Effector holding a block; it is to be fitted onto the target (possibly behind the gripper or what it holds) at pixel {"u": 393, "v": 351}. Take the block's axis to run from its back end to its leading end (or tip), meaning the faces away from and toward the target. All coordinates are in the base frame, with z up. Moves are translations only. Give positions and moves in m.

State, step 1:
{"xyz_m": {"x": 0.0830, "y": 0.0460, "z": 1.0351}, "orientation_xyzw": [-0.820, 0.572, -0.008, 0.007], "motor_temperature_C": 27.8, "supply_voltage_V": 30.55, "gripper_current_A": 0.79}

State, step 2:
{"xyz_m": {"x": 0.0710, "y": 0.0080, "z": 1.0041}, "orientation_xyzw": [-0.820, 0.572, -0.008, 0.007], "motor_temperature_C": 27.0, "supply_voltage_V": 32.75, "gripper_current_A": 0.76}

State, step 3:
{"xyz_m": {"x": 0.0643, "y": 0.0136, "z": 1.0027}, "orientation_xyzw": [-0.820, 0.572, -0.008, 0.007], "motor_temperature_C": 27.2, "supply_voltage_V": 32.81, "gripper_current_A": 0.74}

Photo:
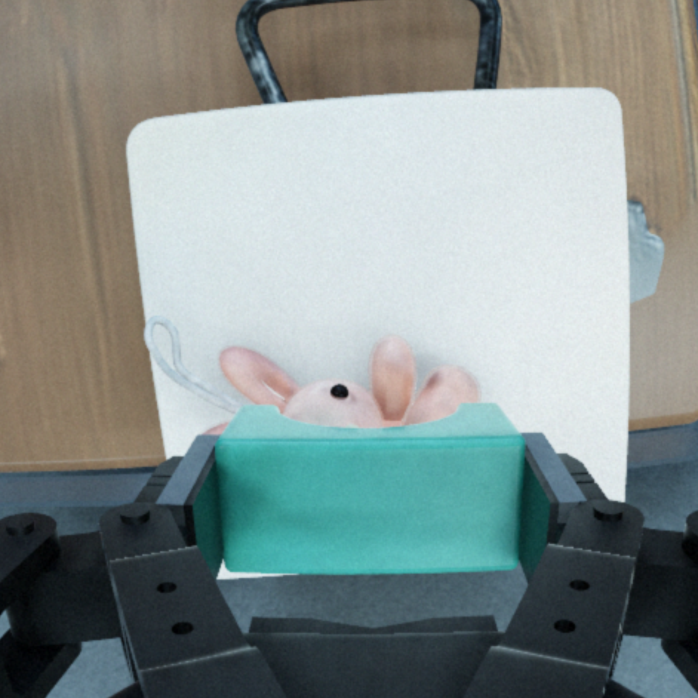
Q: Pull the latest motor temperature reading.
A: 27.2 C
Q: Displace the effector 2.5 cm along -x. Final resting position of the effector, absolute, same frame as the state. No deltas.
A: {"x": 0.0393, "y": 0.0136, "z": 1.0027}
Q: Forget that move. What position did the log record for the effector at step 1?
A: {"x": 0.0830, "y": 0.0460, "z": 1.0351}
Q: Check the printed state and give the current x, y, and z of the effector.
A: {"x": 0.0643, "y": 0.0136, "z": 1.0027}
